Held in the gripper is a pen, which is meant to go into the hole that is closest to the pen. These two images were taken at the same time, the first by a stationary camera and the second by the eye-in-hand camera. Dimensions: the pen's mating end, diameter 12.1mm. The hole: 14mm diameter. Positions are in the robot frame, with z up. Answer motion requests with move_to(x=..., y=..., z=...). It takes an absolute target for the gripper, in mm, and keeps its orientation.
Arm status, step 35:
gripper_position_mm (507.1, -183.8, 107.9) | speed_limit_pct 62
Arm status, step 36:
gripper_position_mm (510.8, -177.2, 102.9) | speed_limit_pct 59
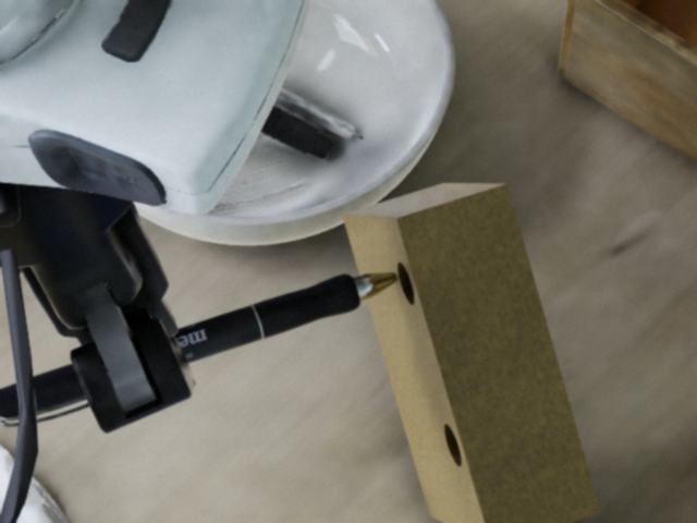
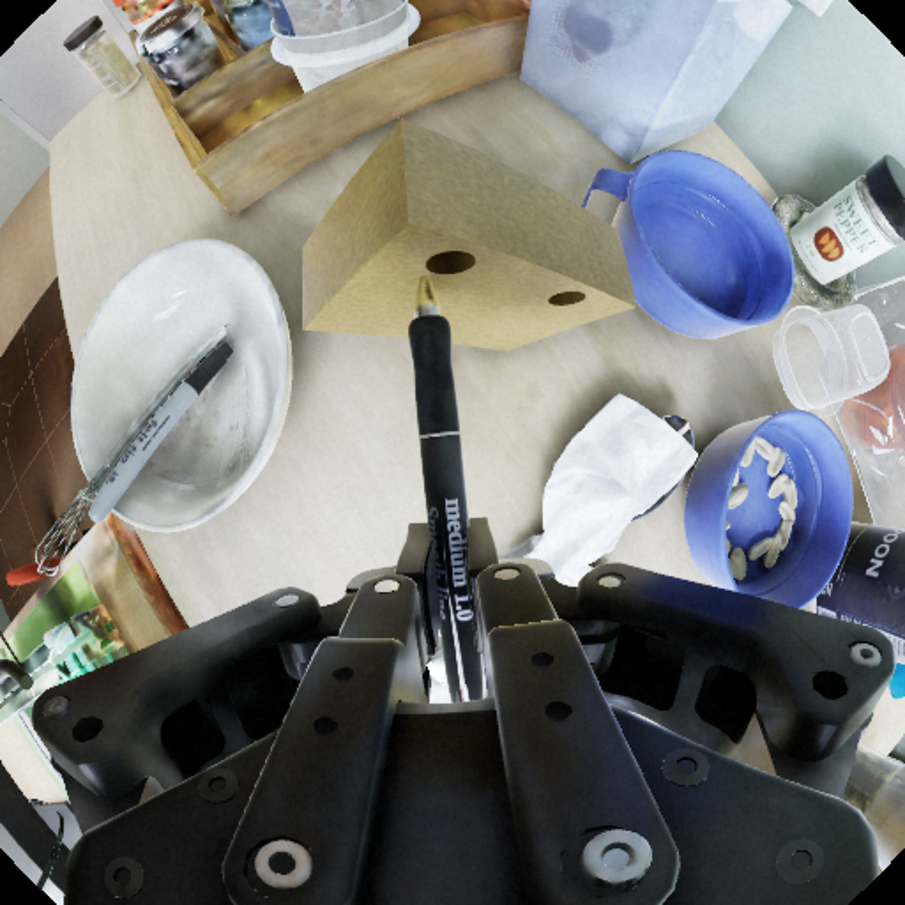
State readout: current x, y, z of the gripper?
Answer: (510.8, -177.2, 102.9)
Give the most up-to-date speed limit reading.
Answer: 59%
